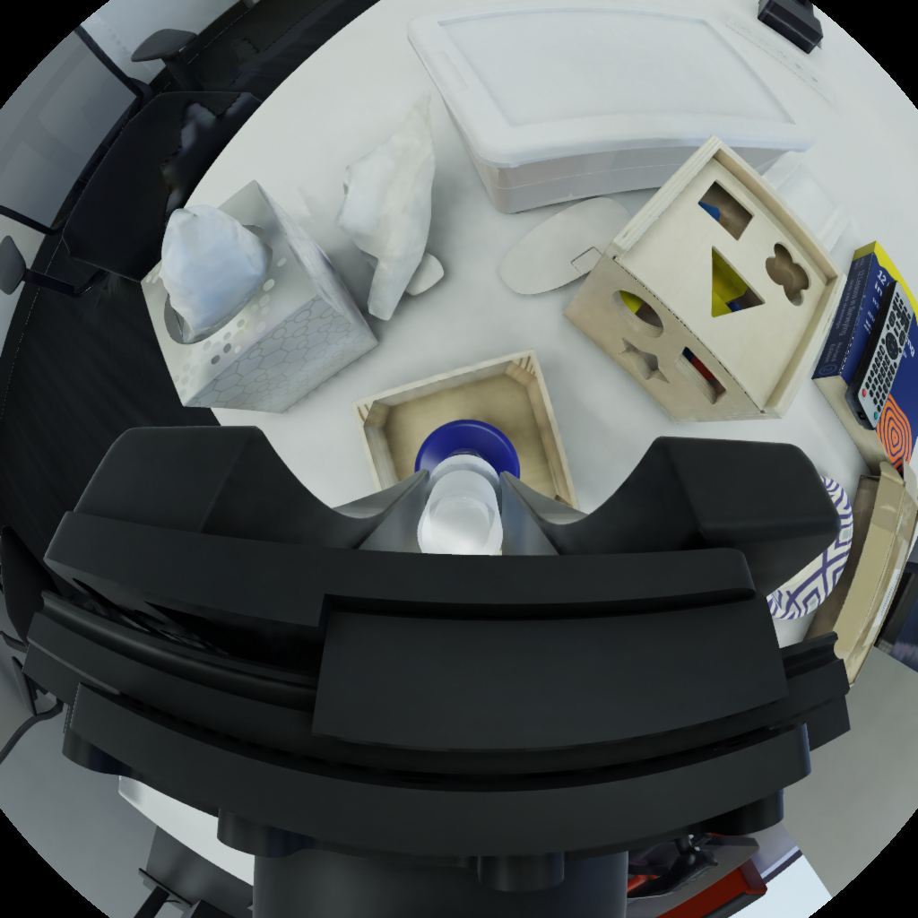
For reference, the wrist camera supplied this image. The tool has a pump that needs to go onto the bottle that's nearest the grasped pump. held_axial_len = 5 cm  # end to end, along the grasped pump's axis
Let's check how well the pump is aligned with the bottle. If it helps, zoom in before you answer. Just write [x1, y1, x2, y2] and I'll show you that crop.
[410, 420, 540, 550]
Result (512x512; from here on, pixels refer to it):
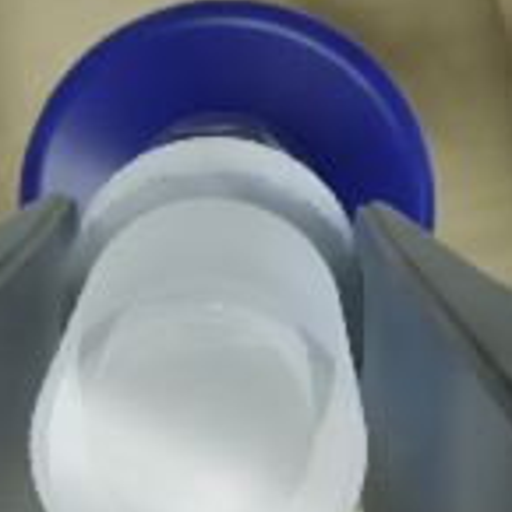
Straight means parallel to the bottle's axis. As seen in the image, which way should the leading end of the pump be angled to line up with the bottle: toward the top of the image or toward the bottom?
bottom
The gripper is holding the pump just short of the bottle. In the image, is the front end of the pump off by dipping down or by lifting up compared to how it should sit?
up
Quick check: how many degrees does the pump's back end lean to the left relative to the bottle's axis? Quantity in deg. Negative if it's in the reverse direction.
-1.1
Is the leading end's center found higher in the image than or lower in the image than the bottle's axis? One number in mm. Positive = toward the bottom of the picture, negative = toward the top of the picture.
+2.9
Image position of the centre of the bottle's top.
(218, 227)
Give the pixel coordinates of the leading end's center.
(215, 280)
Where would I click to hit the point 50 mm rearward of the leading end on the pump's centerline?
(197, 458)
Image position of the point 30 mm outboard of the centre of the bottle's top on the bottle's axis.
(204, 264)
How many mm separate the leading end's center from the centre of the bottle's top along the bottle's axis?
Hard to tell when looking along the axis: about 16 to 33 mm. A look from the side would settle it.
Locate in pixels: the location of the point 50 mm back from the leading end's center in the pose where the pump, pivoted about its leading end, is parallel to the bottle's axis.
(181, 394)
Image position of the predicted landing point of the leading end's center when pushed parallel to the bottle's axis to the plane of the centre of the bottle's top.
(222, 254)
